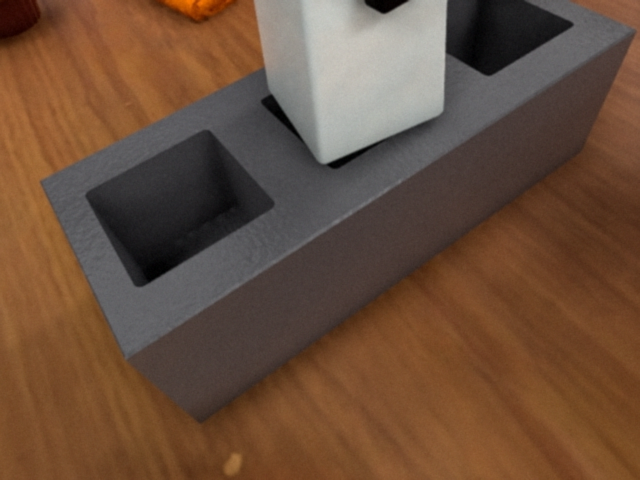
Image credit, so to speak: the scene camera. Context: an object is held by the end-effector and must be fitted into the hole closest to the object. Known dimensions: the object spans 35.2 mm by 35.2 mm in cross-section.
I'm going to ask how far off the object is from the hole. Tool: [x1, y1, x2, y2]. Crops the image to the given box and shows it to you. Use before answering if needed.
[130, 0, 520, 390]
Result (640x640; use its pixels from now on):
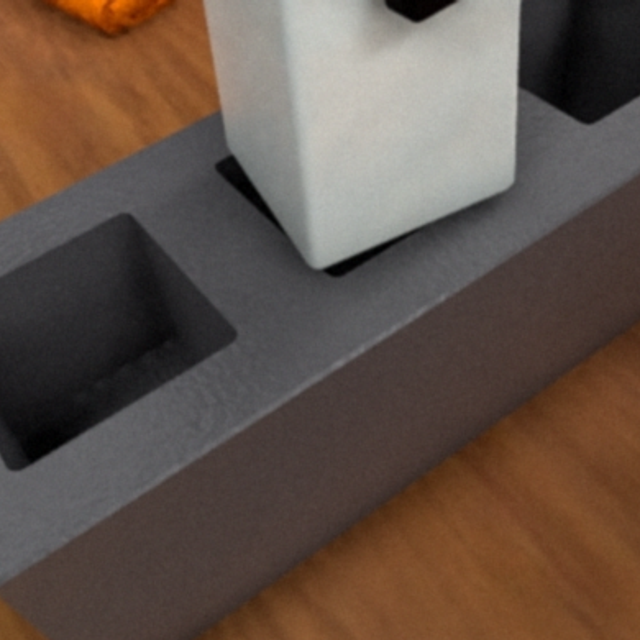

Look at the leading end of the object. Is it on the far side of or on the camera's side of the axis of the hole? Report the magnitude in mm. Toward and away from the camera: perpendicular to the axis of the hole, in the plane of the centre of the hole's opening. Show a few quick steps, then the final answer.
Bottom at (363, 166), hole at (357, 168)
Gap along the axis ≈ 1.4 mm
Pushed straight in, it lands at (364, 173)
Its miss has a component of 5.4 px towards the camera
Scale that way ≈ 3.94 px/mm
Offset = 5.4 / 3.94 = 1.4 mm
=> camera's side, 1.4 mm

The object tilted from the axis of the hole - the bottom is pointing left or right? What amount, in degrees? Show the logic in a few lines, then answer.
Bottom at (363, 166)
20 mm back along its center line: (355, 53)
If it were straight, that would be at (356, 52)
The difference has a component of 0.8 px left
At about 7.06 px/mm, that's 0.8 / 7.06 = 0.1 mm
Its top leans asin(0.1 / 20) = 0° that way
=> 0°

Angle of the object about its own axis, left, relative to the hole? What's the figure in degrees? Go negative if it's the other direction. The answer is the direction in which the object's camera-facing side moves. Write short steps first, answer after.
Across its bottom, its midline runs from (266, 206) to (457, 127)
Matched to the hole, that would run from (275, 217) to (446, 118)
So it's rolled about 10° left
=> 10

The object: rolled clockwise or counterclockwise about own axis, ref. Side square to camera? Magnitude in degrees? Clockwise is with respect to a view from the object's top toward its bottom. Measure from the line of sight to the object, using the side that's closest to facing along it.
counterclockwise, 25°

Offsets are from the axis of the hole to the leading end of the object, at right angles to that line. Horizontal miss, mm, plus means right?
1.1 mm

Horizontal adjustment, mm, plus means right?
-1.1 mm
